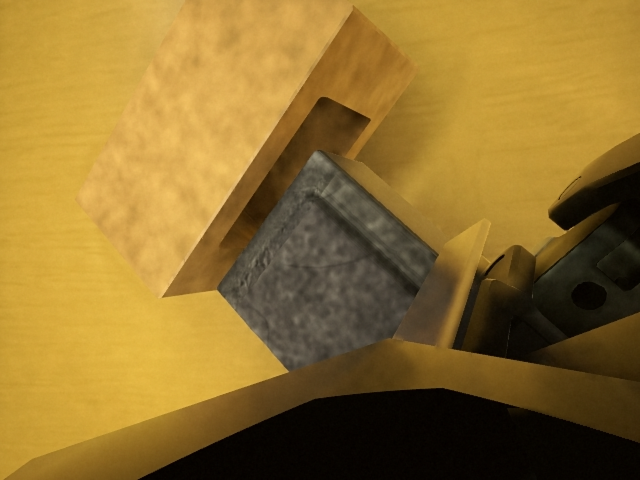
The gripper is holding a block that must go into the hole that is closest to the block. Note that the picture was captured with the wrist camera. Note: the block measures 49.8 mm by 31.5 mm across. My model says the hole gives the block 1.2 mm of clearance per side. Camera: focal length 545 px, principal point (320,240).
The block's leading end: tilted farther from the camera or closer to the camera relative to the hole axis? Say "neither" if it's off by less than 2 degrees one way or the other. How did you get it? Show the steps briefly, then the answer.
Leading end at (289,222)
30 mm back along its center line: (361,293)
If it were straight, that would be at (361,292)
The difference has a component of 0.2 px farther from the camera
At about 0.86 px/mm, that's 0.2 / 0.86 = 0.2 mm
Its rear end leans asin(0.2 / 30) = 0° that way
Answer: neither

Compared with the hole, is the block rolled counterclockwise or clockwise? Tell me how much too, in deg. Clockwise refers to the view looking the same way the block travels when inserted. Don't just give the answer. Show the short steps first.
Across its leading end, its midline runs from (244,284) to (340,154)
Matched to the hole, that would run from (244,284) to (340,154)
So it's rolled about 0°
Answer: 0 degrees

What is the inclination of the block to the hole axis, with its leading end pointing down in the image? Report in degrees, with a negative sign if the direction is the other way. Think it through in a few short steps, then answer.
Leading end at (289,222)
30 mm back along its center line: (361,293)
If it were straight, that would be at (361,292)
The difference has a component of 0.8 px down in the image
At about 3.65 px/mm, that's 0.8 / 3.65 = 0.2 mm
Its rear end leans asin(0.2 / 30) = 0° that way
Answer: 0

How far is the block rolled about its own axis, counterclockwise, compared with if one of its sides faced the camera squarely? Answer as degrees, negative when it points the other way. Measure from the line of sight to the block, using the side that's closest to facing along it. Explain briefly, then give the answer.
Across its leading end, its midline runs from (244,284) to (340,154)
Square to the camera, that would run from (230,283) to (349,162)
So it's rolled about 20° counterclockwise
Answer: 20

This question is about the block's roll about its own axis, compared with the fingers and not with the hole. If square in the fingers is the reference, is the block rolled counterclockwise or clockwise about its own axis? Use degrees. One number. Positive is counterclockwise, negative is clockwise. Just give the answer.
8

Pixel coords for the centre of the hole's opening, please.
(297,181)

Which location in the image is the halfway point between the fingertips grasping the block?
(433,358)

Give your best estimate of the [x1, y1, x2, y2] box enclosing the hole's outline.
[216, 94, 371, 248]

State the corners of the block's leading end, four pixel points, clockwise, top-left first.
(314,146), (362,161), (271,281), (211,289)

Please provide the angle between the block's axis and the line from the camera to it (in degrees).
66 degrees

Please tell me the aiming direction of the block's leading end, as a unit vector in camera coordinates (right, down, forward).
[-0.67, -0.66, 0.34]

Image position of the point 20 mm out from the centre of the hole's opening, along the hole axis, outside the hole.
(344,224)

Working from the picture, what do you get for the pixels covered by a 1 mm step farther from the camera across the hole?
1.5

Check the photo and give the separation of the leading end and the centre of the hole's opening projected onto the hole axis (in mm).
7.3 mm
